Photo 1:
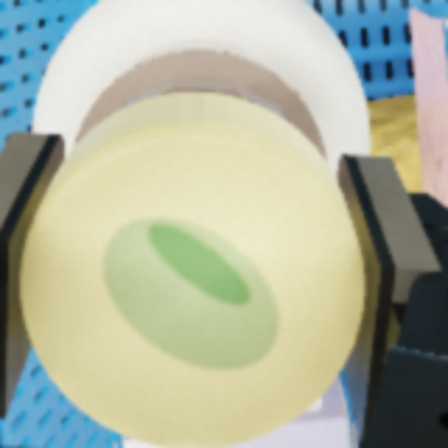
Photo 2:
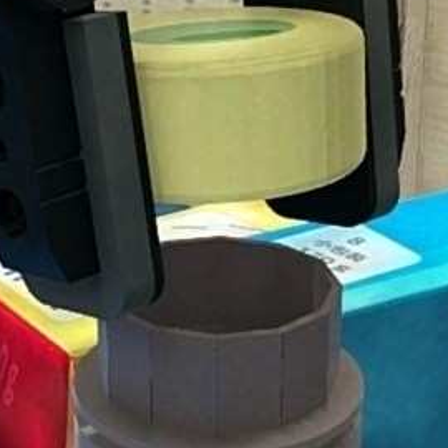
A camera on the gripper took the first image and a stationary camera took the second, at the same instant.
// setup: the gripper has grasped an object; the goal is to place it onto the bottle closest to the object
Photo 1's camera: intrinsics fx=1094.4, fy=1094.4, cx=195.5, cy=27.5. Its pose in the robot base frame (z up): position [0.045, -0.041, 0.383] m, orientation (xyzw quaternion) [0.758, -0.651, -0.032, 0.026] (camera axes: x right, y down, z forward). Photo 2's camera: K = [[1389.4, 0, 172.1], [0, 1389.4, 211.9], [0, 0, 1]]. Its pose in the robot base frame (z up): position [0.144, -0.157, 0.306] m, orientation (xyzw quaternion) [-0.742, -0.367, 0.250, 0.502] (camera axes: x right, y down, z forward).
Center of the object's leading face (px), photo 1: (195, 238)
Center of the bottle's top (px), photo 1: (198, 201)
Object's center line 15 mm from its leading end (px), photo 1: (192, 284)
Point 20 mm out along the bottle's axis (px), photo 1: (196, 238)
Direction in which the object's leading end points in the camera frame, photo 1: [0.02, -0.17, 0.99]
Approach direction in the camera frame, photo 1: [0.01, -0.08, 1.00]
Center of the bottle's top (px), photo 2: (218, 283)
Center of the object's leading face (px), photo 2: (217, 162)
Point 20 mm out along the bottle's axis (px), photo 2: (219, 148)
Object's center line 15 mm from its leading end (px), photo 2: (211, 53)
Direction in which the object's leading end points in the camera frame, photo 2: [0.06, 0.95, 0.31]
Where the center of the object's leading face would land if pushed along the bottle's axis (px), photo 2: (216, 281)
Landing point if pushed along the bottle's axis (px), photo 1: (197, 205)

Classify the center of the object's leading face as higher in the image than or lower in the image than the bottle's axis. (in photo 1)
Lower

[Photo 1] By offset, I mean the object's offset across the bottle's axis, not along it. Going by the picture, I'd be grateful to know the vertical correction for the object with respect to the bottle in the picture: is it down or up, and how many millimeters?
Up, 0.6 mm

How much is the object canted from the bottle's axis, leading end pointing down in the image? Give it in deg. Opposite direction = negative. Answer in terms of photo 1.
-5

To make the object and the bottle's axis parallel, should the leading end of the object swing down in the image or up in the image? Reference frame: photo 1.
Down

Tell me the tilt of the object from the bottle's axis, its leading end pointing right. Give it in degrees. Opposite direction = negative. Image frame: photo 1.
1

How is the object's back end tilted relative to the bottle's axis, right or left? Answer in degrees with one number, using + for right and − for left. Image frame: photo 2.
-3

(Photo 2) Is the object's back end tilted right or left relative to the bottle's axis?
Left
